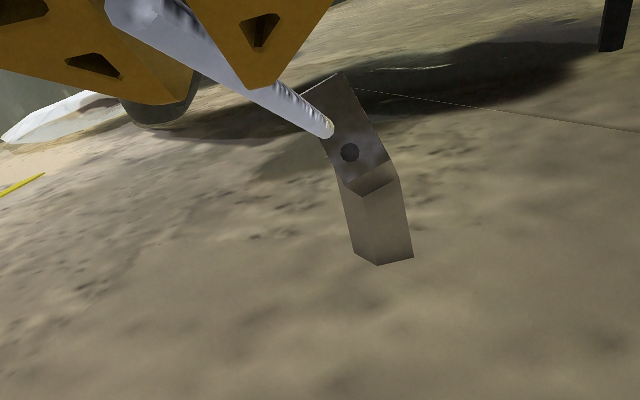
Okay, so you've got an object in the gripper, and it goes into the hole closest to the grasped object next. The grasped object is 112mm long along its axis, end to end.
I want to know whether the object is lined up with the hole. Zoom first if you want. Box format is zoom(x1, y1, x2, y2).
zoom(280, 90, 380, 190)
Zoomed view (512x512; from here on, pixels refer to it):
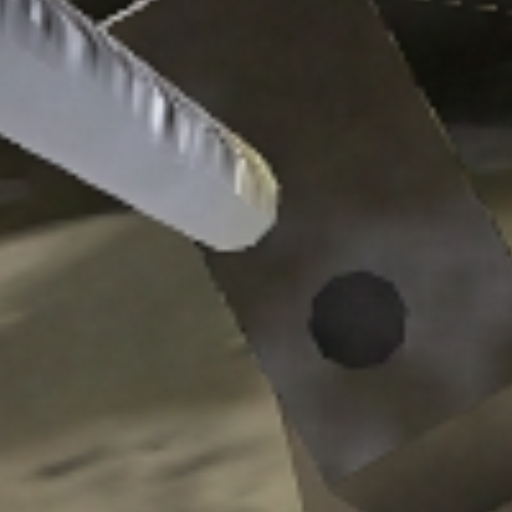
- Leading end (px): [228, 198]
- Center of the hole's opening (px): [357, 320]
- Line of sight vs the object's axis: 12 degrees
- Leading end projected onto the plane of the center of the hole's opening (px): [313, 289]

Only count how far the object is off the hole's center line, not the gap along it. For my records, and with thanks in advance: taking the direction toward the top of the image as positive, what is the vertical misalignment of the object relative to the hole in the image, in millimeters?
+2 mm

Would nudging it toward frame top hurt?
Yes

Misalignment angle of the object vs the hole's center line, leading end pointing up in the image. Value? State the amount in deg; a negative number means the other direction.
+5

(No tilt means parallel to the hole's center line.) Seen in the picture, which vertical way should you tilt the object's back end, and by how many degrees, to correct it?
Up, 5°
